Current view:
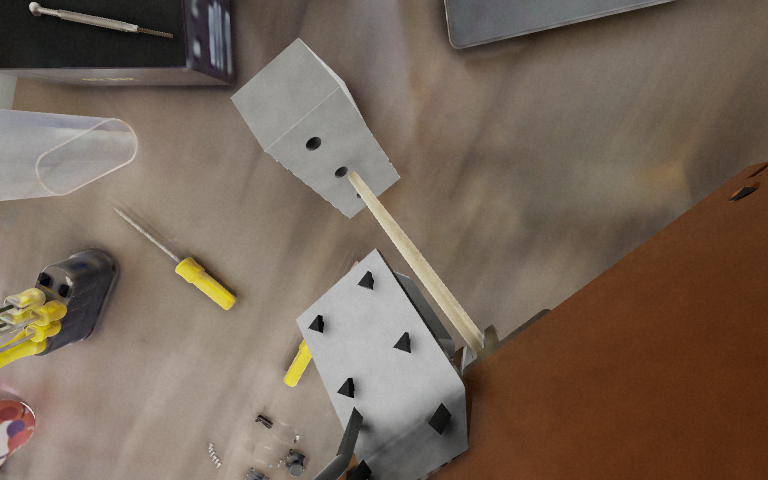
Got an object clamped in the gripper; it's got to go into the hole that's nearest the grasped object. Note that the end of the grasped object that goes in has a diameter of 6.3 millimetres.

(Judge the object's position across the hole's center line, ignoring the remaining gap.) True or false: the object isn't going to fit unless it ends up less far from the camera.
False
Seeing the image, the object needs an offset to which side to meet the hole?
The left
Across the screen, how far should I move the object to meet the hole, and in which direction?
3.8 mm to the left
